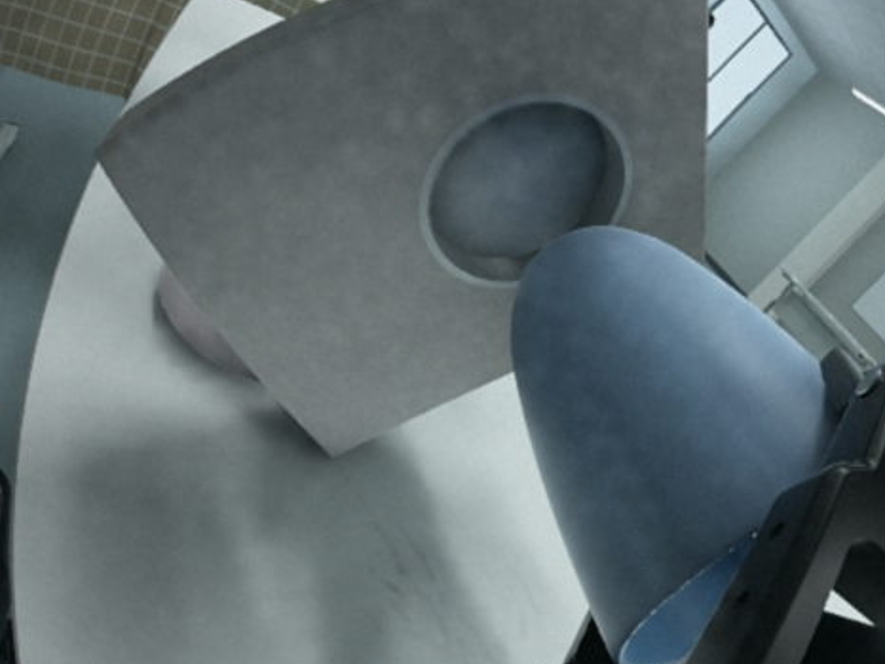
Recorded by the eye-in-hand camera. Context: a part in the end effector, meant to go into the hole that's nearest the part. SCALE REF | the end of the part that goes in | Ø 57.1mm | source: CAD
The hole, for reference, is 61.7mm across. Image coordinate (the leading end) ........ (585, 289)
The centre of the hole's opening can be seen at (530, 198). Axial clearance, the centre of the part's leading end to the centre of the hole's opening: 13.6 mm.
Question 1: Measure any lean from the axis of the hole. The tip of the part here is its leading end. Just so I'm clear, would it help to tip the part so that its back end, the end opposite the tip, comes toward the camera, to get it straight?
No
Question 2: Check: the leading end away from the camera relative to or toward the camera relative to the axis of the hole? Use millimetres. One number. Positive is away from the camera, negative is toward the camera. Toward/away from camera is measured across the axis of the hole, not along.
32.1
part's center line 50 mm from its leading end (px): (653, 394)
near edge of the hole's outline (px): (481, 121)
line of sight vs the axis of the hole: 35°
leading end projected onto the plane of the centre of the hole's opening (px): (569, 265)
